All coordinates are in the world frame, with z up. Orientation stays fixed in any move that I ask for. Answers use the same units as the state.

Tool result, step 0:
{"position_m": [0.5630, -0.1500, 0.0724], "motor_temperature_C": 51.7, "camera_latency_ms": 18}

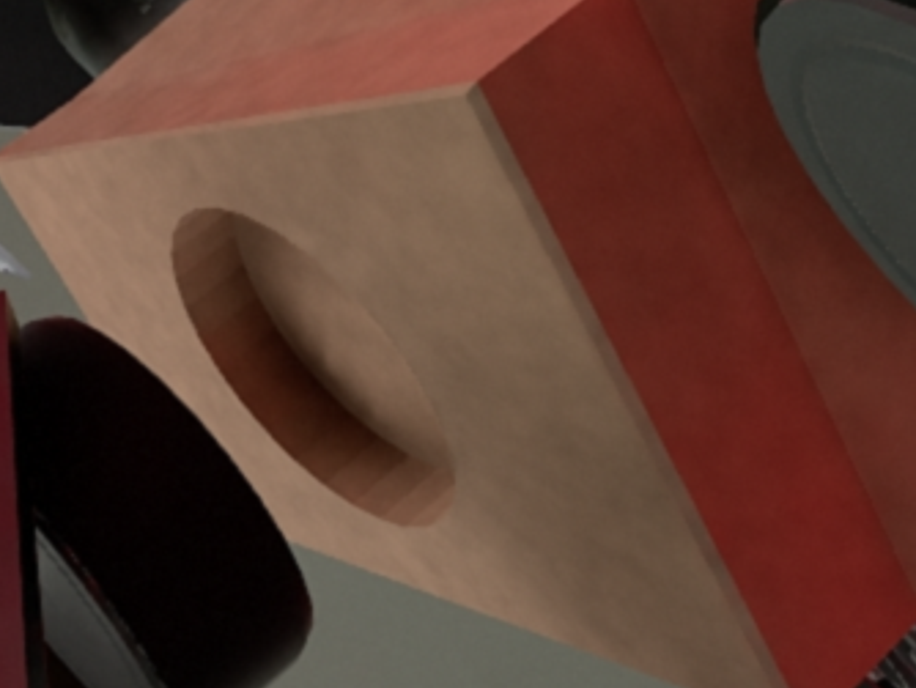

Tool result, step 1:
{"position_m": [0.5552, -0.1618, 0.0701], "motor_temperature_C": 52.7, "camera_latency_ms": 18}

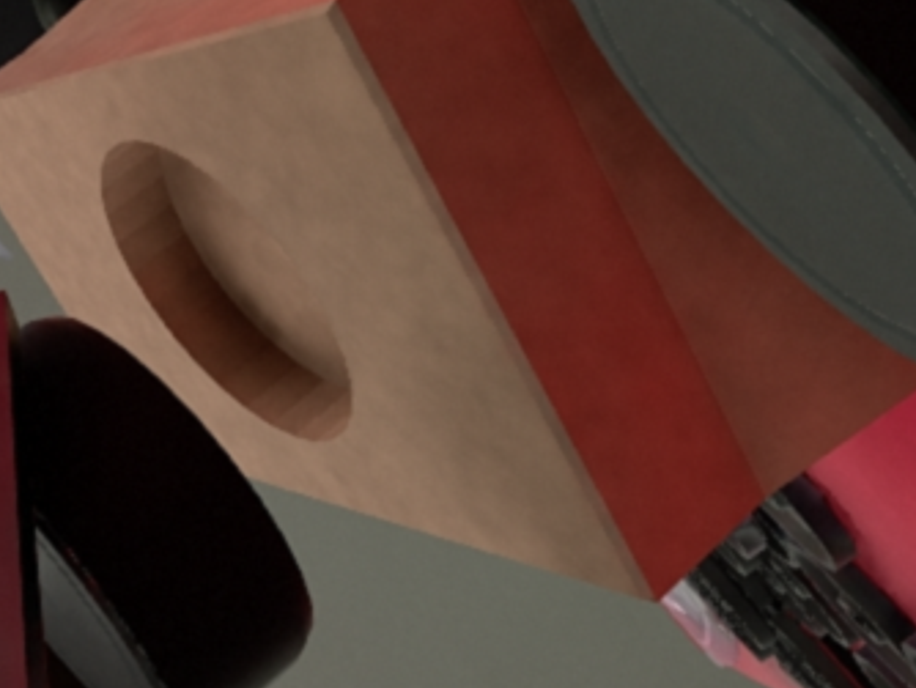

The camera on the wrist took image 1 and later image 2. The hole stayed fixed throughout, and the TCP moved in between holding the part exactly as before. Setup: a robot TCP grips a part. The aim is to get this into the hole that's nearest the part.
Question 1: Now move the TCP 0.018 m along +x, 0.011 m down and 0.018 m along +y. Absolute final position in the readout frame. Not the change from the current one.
[0.5732, -0.1438, 0.0591]
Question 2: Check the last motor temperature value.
52.7 C
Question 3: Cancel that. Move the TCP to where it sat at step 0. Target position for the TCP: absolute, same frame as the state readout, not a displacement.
[0.5630, -0.1500, 0.0724]
